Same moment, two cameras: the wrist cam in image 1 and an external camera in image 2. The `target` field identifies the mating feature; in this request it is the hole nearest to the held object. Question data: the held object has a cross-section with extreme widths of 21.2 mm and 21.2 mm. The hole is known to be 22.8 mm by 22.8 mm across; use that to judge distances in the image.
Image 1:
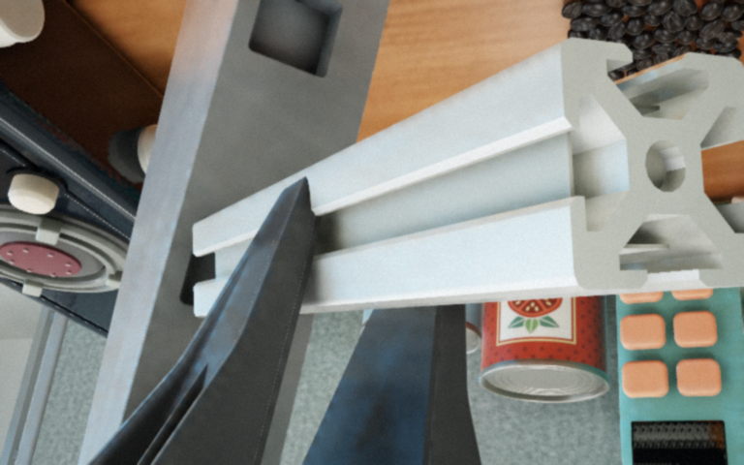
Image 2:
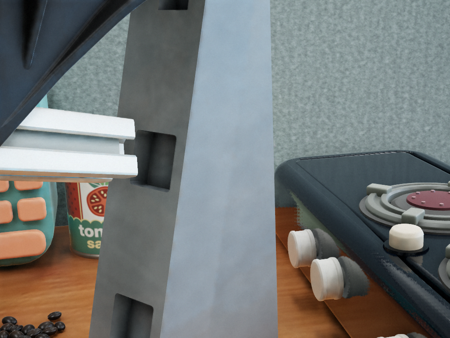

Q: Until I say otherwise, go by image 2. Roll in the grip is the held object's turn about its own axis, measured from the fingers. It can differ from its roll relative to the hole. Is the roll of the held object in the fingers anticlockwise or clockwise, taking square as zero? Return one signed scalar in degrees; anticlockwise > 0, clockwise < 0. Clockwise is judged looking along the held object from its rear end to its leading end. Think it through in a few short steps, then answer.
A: Across its leading end, its midline runs from (114, 123) to (118, 179)
Square in the fingers, that would run from (119, 123) to (112, 179)
So it's rolled about 16° anticlockwise
So: 16

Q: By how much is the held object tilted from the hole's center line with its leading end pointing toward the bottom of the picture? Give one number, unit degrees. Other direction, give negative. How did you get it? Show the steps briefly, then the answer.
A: Leading end at (116, 151)
30 mm back along its center line: (49, 146)
If it were straight, that would be at (49, 145)
The difference has a component of 0.7 px toward the bottom of the picture
At about 2.98 px/mm, that's 0.7 / 2.98 = 0.2 mm
Its rear end leans asin(0.2 / 30) = 0° that way
So: 0

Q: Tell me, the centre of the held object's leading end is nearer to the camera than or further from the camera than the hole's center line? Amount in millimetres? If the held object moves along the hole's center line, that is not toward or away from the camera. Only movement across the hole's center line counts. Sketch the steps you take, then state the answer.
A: Image 2: leading end at (116, 151), hole at (152, 160)
Image 1: leading end at (239, 269), hole at (233, 269)
Let g be the gap along the axis, d the offset away from image 2's camera, and s the offset downward in image 2
s ≈ -2.3 mm
In image 2 it looks 13.6 mm out along the axis: 0.7 g + 0.71 d = 13.6
In image 1 it looks 1.5 mm out along the axis: 0.28 g + 0.88 d + 0.38 s = 1.5
Solving: g = 24.6 mm, d = -5.1 mm
So: Nearer, 5.1 mm

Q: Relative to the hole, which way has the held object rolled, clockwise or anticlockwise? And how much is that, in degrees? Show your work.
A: Across its leading end, its midline runs from (114, 123) to (118, 179)
Matched to the hole, that would run from (119, 123) to (112, 179)
So it's rolled about 16° anticlockwise
So: Anticlockwise, 16°
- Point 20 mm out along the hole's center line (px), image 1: (256, 264)
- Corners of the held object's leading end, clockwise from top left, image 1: (192, 222), (283, 223), (285, 314), (194, 317)
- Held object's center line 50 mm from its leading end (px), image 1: (320, 249)
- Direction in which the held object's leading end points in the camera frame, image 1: [-0.42, 0.11, 0.90]
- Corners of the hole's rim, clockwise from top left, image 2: (136, 129), (176, 135), (169, 192), (129, 184)
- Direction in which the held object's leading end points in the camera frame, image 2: [0.62, 0.04, 0.78]
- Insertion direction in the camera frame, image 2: [0.62, 0.04, 0.78]
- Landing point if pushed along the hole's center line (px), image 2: (161, 155)
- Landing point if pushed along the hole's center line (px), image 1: (212, 275)
